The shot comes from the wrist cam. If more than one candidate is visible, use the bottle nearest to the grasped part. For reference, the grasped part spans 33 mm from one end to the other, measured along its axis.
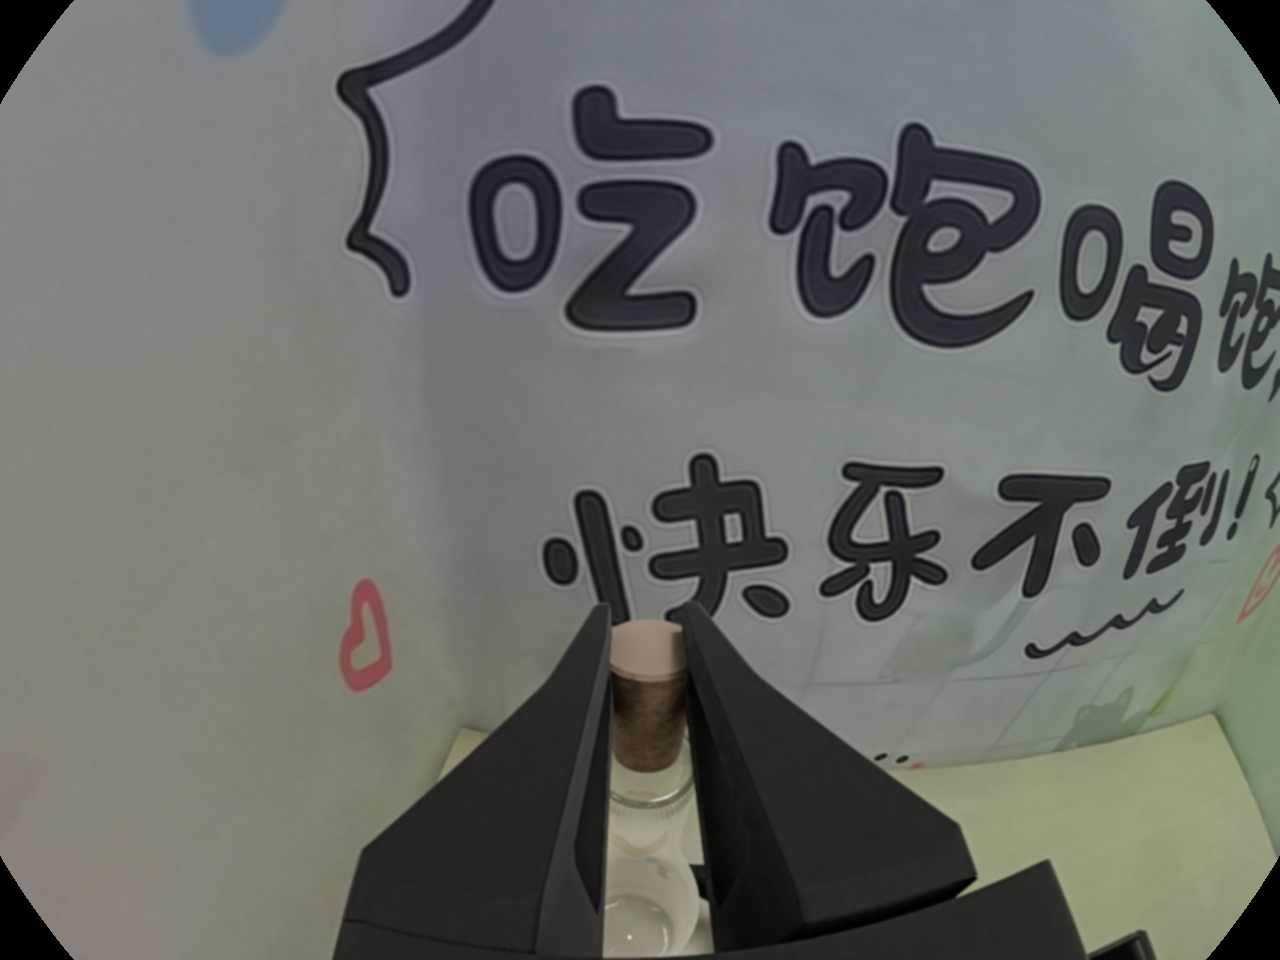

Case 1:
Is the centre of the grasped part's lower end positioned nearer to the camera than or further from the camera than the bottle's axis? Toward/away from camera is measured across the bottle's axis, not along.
further
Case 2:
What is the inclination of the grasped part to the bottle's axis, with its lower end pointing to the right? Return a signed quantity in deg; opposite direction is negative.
1.3
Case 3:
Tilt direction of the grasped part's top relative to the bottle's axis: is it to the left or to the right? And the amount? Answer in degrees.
left, 1.3°
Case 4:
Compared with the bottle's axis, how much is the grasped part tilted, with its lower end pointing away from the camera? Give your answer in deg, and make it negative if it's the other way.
-14.0
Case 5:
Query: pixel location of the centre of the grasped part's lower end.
(646, 750)
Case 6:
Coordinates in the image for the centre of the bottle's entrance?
(644, 759)
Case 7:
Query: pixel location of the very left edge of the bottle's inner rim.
(601, 755)
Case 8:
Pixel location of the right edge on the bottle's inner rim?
(688, 761)
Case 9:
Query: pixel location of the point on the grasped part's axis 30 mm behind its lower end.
(649, 657)
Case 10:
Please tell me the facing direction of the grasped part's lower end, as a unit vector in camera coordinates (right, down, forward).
[-0.02, 0.96, 0.29]
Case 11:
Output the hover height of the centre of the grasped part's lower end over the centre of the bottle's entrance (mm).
2.9 mm
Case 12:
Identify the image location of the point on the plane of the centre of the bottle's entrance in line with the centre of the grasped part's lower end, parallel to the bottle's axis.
(645, 756)
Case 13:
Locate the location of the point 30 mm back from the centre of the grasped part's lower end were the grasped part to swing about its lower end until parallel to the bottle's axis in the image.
(651, 681)
